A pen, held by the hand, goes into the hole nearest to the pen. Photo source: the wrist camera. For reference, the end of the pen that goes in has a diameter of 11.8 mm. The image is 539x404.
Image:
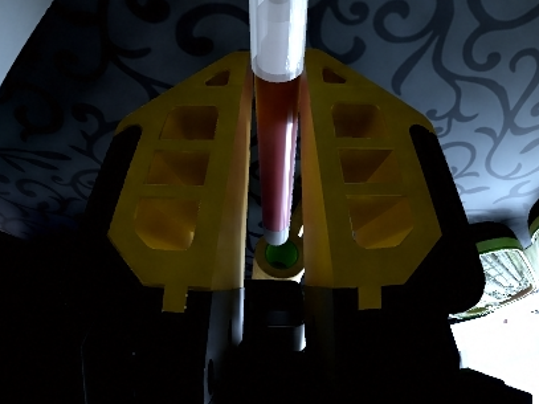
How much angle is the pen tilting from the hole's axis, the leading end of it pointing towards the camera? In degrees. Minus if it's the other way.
-1

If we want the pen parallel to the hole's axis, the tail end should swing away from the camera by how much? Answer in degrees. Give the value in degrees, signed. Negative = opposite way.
1

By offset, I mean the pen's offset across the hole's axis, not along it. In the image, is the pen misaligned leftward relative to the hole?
Yes

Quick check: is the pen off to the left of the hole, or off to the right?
It's off to the left.
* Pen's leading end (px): (275, 235)
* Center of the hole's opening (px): (281, 253)
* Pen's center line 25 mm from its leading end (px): (276, 209)
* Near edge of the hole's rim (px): (278, 267)
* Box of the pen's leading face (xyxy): [263, 224, 288, 246]
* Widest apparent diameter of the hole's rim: 31 px
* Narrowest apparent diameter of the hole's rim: 28 px
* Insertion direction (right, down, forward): [-0.09, 0.63, 0.77]
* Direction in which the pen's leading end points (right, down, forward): [-0.01, 0.62, 0.78]
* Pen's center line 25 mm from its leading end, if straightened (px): (281, 208)
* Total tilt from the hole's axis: 4°
